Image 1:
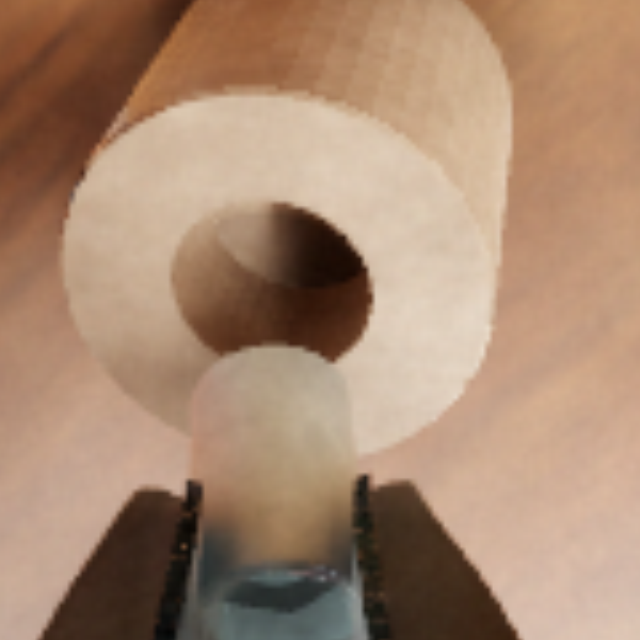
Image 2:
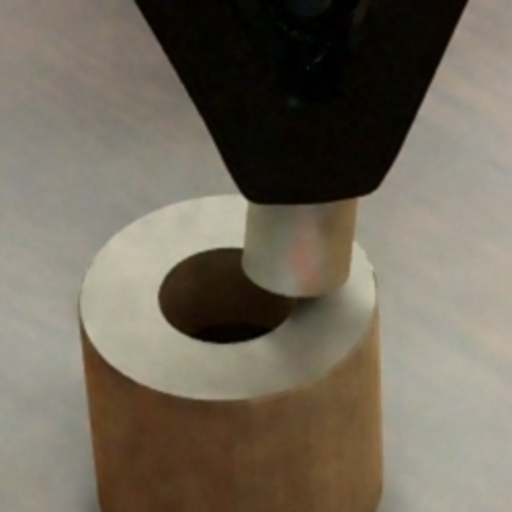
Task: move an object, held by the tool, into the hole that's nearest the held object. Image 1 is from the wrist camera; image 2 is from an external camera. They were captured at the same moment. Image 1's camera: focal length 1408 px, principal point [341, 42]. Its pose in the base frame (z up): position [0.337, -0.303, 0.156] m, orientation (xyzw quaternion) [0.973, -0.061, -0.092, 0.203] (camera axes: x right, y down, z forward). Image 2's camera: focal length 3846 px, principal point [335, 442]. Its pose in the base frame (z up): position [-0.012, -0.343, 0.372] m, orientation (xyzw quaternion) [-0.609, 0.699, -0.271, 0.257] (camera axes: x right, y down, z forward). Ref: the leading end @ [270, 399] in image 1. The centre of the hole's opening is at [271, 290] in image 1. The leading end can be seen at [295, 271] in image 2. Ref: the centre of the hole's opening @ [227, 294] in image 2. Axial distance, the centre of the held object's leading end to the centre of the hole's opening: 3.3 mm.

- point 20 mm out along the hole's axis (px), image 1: [210, 462]
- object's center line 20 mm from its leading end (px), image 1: [279, 619]
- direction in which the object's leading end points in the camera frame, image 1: [-0.07, -0.51, 0.86]
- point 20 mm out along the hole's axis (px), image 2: [218, 165]
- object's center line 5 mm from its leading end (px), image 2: [299, 233]
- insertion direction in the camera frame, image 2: [0.03, 0.69, 0.72]
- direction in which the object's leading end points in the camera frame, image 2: [-0.10, 0.83, 0.55]
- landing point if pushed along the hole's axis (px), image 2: [296, 292]
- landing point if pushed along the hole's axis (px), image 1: [278, 373]
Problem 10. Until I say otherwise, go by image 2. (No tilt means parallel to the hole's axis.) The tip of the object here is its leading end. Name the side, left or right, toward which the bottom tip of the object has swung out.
left
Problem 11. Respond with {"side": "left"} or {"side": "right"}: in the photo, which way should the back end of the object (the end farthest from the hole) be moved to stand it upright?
{"side": "left"}
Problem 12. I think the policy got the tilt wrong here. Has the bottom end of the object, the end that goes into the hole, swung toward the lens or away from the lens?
toward
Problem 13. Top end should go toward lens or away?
toward
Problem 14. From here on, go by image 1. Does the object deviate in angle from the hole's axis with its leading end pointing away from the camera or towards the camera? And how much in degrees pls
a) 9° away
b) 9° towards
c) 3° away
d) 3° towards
d
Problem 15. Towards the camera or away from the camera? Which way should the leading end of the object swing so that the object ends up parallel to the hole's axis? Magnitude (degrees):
away, 3°
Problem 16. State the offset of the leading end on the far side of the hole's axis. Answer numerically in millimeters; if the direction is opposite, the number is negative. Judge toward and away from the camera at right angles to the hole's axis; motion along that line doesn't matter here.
7
